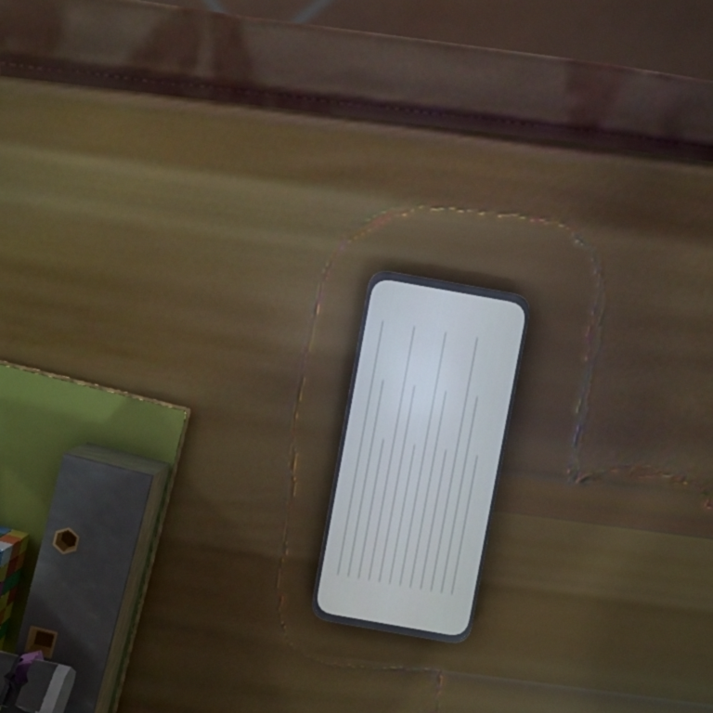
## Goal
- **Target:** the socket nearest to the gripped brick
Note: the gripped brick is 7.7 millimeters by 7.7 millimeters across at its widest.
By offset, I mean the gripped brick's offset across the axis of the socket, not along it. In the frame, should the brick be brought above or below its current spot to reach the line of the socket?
Above

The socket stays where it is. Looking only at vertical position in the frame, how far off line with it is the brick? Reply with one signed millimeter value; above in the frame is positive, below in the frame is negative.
-2.5 mm

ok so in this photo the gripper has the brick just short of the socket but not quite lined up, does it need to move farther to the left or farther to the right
farther to the left

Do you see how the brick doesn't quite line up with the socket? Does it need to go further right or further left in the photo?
It needs to go further left.

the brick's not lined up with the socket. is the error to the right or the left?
to the right

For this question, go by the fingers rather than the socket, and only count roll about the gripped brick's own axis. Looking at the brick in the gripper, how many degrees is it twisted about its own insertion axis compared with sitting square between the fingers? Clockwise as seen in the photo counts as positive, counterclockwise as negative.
-28°

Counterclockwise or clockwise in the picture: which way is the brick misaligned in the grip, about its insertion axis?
counterclockwise

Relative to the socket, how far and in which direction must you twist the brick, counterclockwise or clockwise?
Twist it 28° clockwise.

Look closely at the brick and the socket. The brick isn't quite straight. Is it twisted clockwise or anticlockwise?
anticlockwise

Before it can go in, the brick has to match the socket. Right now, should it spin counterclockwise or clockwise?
clockwise
